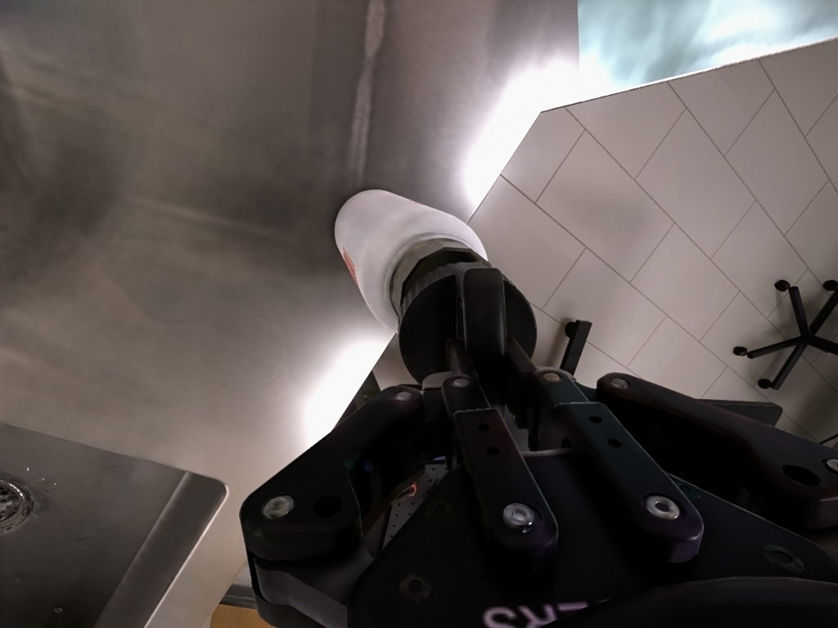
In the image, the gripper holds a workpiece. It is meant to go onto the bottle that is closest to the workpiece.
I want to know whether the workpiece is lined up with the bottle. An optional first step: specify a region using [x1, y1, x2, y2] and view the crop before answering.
[340, 160, 610, 430]
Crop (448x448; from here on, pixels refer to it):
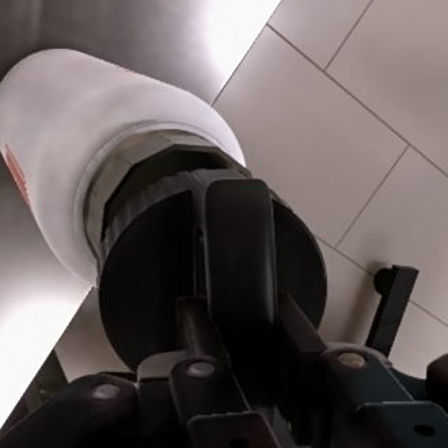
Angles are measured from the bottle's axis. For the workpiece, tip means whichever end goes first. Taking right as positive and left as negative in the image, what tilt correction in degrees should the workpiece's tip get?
-14°
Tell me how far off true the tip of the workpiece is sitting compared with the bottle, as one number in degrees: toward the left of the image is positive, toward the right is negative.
-14°
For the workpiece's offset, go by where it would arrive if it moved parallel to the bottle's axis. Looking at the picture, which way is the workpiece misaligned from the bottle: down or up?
Down
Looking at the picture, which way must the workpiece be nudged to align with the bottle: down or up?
Up
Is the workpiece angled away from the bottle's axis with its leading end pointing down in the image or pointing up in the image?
down
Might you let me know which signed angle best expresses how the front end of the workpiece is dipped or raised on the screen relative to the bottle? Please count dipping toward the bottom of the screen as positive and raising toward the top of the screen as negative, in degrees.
+3°
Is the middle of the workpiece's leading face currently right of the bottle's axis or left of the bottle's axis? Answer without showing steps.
left
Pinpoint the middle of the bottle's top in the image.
x=183, y=230
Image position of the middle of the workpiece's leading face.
x=202, y=273
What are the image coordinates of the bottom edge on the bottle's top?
x=181, y=308
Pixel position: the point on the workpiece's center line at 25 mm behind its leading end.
x=216, y=303
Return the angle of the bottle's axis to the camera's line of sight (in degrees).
28
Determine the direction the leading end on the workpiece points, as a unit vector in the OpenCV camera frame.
[-0.05, -0.32, 0.95]
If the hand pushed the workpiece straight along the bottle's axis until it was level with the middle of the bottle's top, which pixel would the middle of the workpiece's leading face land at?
x=175, y=246
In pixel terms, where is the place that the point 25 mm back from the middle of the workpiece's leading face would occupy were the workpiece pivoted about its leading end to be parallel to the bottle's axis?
x=235, y=306
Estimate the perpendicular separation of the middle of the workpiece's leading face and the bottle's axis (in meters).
0.0067
